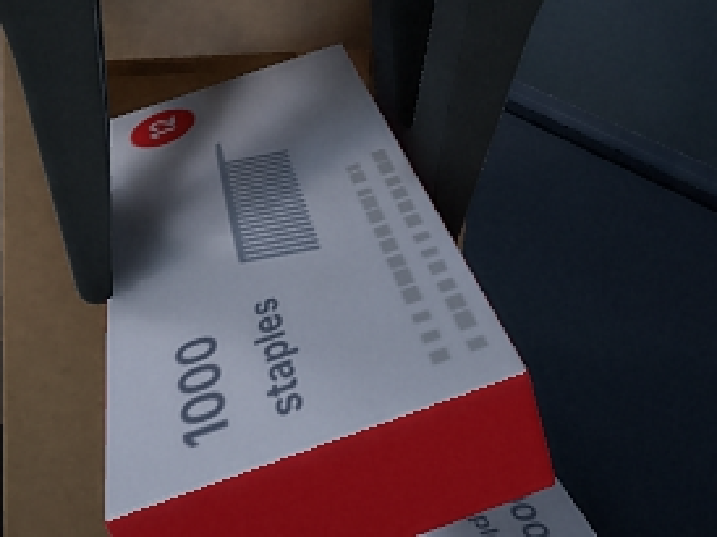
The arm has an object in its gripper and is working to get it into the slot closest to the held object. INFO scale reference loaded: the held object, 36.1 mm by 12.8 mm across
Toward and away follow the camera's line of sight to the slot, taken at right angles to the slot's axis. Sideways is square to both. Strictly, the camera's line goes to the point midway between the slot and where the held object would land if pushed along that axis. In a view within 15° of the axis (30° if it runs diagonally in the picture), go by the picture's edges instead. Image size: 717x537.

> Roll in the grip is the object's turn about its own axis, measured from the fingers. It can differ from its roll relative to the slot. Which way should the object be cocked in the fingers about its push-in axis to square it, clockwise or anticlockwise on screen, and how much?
clockwise, 17°

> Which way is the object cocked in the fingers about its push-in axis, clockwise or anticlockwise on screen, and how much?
anticlockwise, 17°

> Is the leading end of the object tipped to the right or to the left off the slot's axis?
Right

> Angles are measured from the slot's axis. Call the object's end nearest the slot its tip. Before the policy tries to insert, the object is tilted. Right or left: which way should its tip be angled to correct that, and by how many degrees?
Left, 6 degrees

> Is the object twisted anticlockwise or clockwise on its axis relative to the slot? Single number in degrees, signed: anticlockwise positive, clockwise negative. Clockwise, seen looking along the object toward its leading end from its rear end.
20

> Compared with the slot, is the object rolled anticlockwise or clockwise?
Anticlockwise
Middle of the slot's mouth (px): (235, 111)
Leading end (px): (237, 117)
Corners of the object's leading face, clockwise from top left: (107, 119), (341, 41), (362, 115), (134, 192)
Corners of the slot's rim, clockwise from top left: (96, 60), (370, 48), (360, 158), (94, 178)
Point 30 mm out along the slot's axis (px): (290, 218)
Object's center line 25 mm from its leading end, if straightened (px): (283, 205)
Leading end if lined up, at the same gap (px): (238, 117)
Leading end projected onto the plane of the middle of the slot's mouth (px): (234, 111)
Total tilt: 6°
